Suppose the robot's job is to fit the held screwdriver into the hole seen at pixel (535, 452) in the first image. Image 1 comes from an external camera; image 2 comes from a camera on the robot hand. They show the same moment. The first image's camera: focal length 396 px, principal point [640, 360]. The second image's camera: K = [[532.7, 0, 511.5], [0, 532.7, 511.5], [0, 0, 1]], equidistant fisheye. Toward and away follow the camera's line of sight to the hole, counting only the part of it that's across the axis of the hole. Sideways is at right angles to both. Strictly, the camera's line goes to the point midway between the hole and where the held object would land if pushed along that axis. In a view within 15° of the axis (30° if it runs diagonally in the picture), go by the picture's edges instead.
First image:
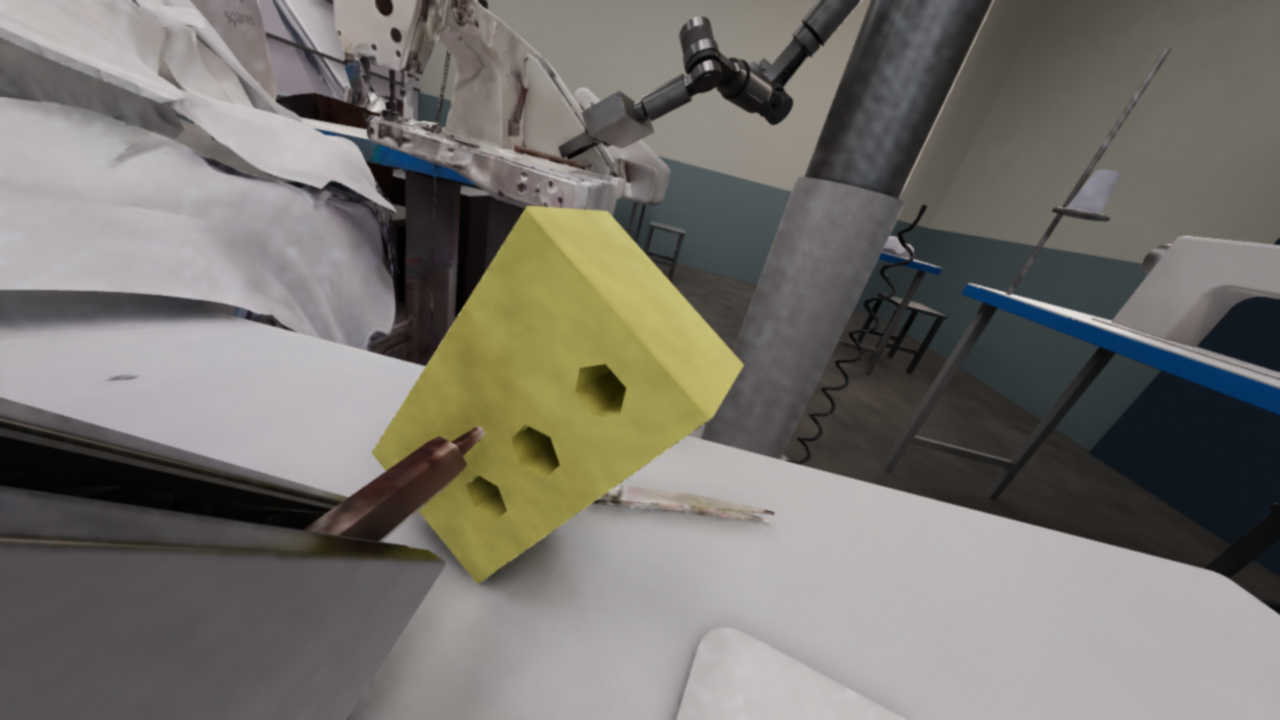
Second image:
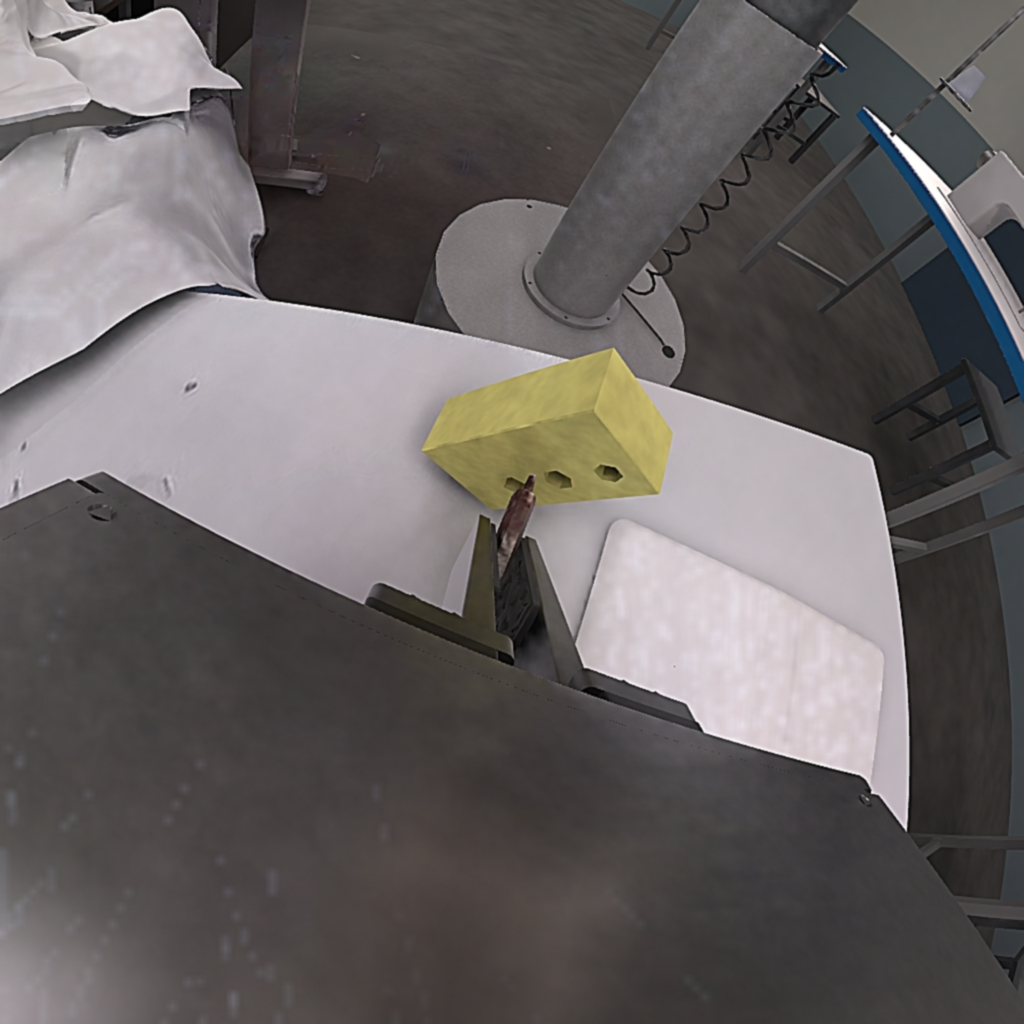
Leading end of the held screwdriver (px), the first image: [480, 431]
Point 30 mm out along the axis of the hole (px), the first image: [381, 571]
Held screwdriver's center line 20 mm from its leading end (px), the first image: [377, 510]
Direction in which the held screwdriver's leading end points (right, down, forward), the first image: [0.43, -0.43, 0.79]
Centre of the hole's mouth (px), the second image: [558, 479]
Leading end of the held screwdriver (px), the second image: [533, 475]
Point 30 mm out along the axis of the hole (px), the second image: [531, 555]
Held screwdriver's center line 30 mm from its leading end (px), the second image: [500, 556]
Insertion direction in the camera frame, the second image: [0.33, -0.85, 0.42]
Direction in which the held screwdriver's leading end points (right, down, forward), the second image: [0.36, -0.89, 0.28]
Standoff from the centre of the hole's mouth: 4.4 mm
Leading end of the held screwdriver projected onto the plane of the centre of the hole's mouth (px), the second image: [537, 465]
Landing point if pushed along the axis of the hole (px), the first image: [497, 421]
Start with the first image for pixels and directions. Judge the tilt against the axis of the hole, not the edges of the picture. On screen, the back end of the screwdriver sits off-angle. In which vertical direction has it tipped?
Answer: Down
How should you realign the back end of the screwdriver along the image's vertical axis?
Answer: Tilt it up
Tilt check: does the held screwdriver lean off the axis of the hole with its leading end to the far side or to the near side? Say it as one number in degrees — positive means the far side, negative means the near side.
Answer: -7
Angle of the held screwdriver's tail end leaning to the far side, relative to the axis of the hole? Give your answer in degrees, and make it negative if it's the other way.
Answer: 7
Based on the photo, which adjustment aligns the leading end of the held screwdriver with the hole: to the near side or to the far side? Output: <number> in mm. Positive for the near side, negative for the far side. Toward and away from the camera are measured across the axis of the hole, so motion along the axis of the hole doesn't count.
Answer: 3.8
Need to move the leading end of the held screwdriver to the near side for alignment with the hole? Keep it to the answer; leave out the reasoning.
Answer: Yes
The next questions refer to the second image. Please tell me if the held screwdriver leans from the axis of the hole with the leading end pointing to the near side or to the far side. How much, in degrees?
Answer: Near side, 9°
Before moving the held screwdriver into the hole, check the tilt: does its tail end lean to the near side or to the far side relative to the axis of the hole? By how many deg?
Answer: Far side, 9°
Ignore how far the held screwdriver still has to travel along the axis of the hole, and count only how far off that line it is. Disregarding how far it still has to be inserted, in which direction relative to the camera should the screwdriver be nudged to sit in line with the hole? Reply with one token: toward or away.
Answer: away
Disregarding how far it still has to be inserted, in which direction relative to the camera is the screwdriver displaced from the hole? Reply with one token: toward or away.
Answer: toward
